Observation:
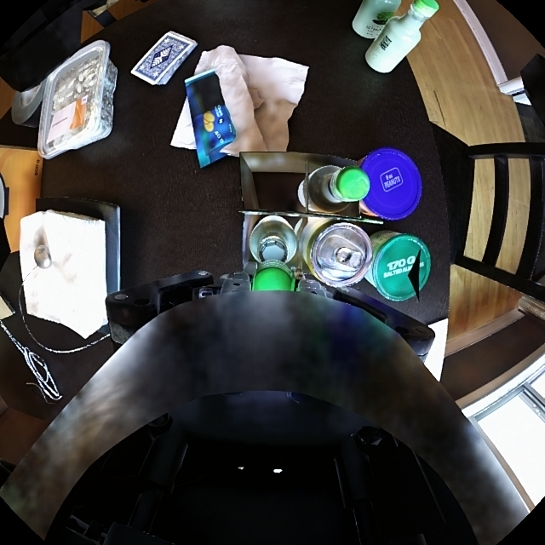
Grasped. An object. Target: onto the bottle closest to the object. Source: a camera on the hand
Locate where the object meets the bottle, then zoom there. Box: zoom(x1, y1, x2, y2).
zoom(210, 220, 320, 330)
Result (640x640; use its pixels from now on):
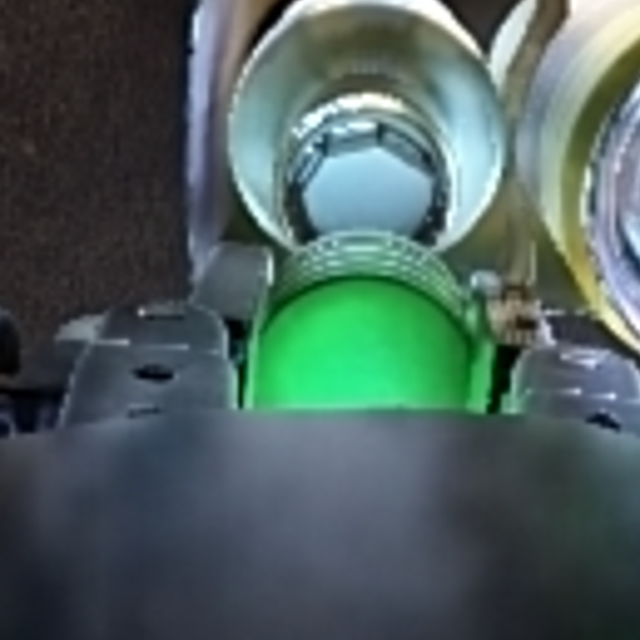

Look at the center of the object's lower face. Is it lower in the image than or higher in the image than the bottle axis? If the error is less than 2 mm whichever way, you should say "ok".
Lower

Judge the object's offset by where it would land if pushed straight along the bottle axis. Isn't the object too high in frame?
No
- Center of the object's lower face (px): (363, 329)
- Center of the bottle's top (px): (367, 217)
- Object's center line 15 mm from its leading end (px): (361, 374)
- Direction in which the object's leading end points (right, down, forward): [0.01, -0.32, 0.95]

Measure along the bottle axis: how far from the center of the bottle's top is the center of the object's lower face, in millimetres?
Unclear from nearly end-on: about 0 to 16 mm. A side view would settle it.
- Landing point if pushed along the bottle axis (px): (363, 316)
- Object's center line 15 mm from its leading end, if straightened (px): (362, 367)
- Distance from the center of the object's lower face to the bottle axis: 13 mm
